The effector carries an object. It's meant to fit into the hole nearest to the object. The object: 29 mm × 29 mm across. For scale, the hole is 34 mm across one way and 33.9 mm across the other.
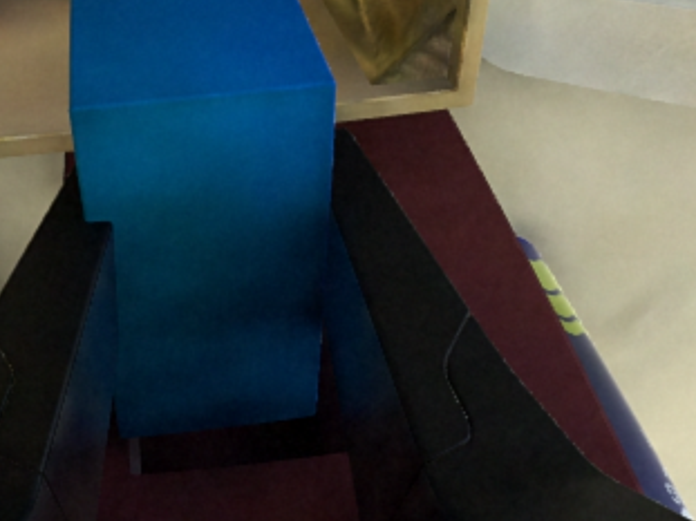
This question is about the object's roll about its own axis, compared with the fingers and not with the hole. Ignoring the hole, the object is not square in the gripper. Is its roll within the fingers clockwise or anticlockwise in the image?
Anticlockwise

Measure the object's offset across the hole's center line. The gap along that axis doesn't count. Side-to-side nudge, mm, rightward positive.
4 mm

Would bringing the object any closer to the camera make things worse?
No

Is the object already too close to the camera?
No

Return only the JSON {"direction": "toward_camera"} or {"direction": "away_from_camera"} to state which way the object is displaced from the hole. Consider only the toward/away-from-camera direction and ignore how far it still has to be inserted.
{"direction": "away_from_camera"}
